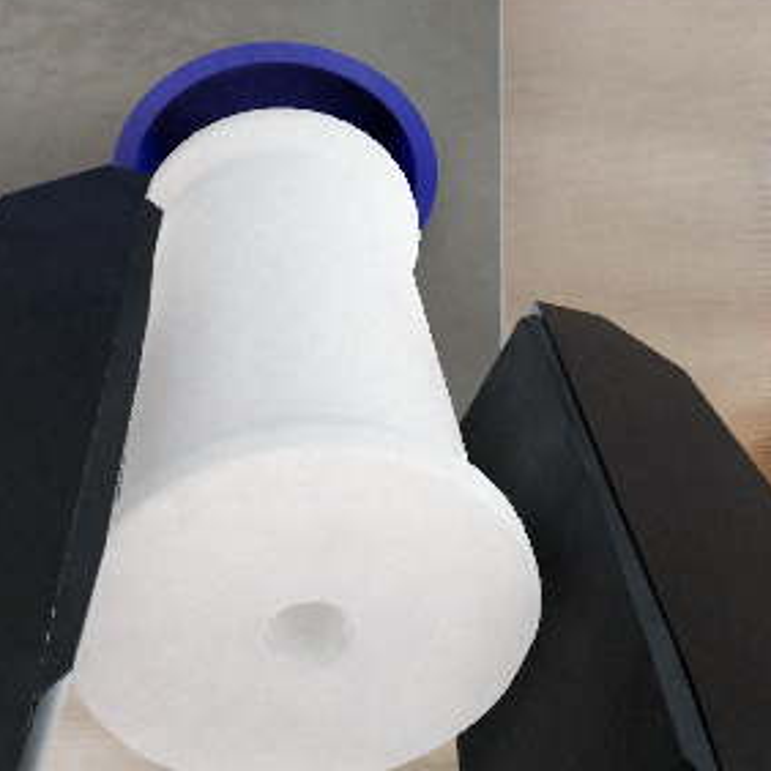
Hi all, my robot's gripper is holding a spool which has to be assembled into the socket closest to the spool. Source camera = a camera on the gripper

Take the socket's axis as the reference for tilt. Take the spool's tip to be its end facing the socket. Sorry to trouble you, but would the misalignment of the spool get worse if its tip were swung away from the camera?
Yes

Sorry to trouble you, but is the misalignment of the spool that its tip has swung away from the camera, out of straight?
Yes

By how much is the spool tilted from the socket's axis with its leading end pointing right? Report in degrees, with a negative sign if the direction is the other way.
-2

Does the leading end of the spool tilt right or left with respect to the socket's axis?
left

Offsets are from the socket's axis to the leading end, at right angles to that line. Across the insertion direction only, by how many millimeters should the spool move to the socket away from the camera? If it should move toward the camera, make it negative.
-4.0 mm

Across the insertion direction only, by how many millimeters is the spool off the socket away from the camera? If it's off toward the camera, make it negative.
+4.0 mm

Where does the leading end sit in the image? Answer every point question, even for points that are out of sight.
[278, 234]

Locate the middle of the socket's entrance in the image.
[276, 186]

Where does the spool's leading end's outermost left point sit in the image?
[137, 237]

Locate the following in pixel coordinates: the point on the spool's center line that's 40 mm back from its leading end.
[299, 523]

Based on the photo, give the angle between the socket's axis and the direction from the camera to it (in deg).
36 degrees

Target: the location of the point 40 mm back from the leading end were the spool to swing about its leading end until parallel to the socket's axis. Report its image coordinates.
[276, 577]

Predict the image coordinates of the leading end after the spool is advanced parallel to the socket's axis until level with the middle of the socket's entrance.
[278, 214]
